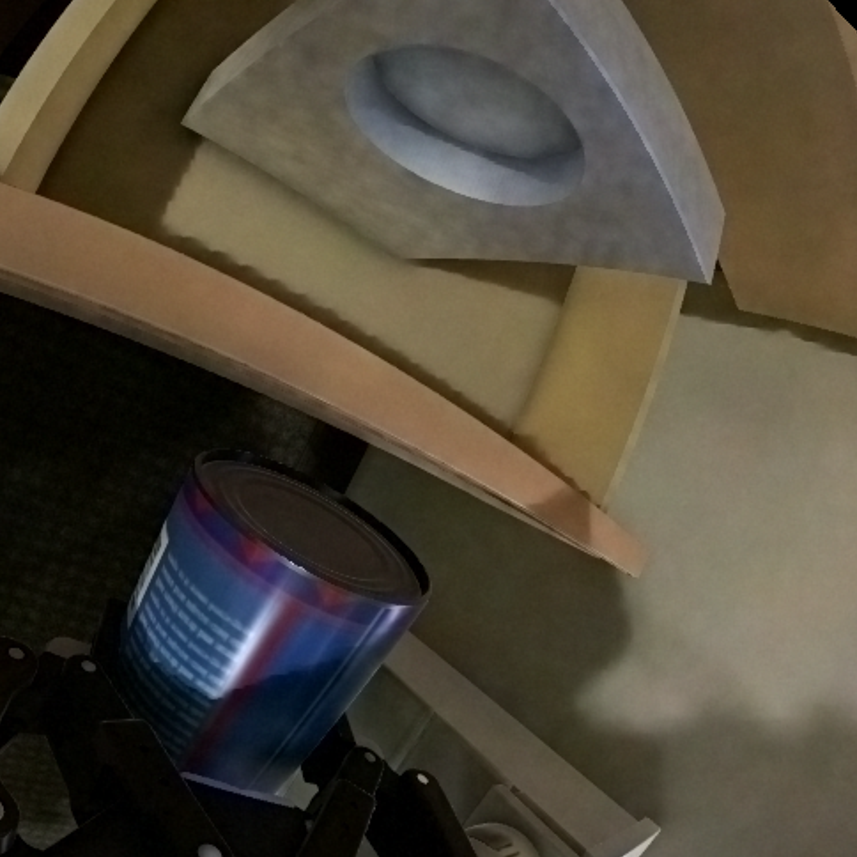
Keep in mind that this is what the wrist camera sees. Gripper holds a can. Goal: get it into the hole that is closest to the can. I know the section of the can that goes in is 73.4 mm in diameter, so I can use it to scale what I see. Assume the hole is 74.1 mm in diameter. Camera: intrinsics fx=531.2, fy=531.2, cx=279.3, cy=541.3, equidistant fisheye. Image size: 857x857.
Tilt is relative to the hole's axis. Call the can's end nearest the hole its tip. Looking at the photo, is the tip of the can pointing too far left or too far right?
It's pointing too far right.
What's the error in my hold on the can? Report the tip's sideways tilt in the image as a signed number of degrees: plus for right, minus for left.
6°
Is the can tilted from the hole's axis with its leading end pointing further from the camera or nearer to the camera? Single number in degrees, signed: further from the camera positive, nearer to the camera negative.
-9
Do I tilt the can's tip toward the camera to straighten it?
No.
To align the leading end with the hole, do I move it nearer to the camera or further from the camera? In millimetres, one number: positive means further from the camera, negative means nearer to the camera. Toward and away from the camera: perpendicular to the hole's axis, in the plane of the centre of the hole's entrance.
-1.2
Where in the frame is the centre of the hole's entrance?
(462, 133)
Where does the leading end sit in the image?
(320, 515)
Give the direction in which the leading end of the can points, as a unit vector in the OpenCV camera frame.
[0.47, -0.81, -0.36]
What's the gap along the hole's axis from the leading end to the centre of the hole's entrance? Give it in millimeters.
122.0 mm
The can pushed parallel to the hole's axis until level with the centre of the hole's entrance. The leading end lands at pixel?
(481, 144)
